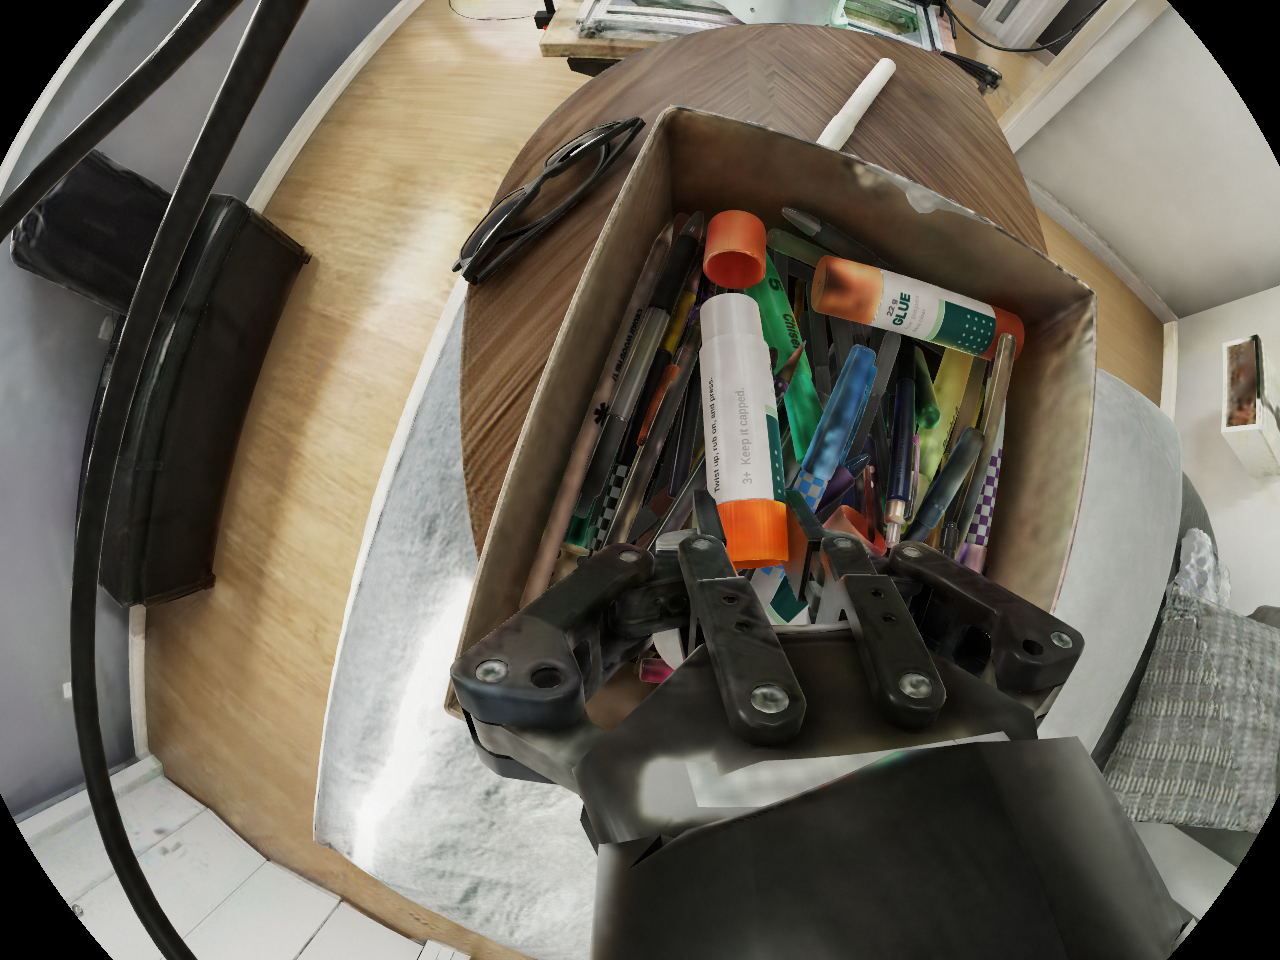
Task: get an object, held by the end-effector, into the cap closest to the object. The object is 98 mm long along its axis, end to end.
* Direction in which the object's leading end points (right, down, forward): [-0.01, -0.96, 0.29]
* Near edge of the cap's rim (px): [735, 251]
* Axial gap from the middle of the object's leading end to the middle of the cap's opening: 21.6 mm
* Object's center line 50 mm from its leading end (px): [741, 426]
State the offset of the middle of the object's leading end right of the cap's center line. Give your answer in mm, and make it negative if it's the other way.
-0.8
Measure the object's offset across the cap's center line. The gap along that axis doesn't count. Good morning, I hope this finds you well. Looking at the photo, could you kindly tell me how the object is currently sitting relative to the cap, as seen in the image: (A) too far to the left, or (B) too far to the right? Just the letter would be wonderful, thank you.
A
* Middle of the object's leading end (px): [729, 311]
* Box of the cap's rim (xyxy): [705, 251, 763, 288]
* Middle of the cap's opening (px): [734, 270]
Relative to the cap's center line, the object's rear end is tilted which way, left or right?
Right
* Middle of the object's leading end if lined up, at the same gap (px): [731, 311]
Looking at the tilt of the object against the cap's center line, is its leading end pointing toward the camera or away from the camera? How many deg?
Away, 1°
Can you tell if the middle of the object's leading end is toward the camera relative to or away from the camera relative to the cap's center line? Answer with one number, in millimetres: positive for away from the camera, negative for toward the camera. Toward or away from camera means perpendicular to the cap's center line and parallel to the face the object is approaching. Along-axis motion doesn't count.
+0.1
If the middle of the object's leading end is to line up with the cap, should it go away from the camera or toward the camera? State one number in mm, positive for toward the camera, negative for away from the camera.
+0.1
